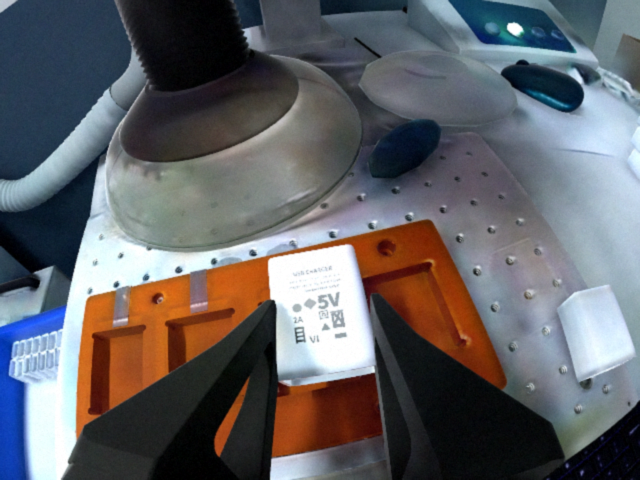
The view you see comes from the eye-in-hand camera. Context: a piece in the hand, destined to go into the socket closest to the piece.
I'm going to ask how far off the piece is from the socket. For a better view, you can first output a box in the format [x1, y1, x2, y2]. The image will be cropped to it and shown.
[220, 200, 450, 430]
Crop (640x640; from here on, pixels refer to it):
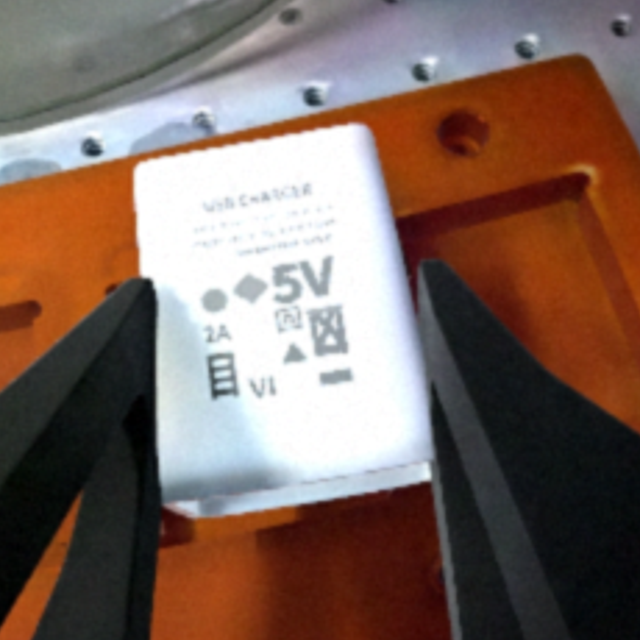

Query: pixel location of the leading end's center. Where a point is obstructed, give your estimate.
(289, 347)

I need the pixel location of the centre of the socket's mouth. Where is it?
(237, 387)

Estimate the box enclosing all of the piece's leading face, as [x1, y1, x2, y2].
[163, 187, 431, 518]

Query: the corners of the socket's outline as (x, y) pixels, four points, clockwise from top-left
(103, 283), (320, 235), (393, 498), (145, 552)

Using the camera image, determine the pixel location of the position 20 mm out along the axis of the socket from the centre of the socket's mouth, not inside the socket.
(220, 341)

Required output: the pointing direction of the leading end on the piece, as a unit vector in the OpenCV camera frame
[0.09, 0.49, 0.86]

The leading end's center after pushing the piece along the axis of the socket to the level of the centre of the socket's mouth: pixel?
(295, 380)

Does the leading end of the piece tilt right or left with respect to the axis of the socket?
Right

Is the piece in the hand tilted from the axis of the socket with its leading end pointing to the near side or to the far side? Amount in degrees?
Far side, 6°

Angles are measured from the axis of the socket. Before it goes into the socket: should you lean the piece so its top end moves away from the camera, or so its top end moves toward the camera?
away

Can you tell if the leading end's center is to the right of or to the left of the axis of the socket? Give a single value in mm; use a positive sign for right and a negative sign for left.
9.2

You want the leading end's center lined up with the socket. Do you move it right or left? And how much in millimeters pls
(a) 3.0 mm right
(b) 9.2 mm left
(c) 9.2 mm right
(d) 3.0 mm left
b

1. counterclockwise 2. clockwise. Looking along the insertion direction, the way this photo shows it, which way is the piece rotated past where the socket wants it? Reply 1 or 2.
2

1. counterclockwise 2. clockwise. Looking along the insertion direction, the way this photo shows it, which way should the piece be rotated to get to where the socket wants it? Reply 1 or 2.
1
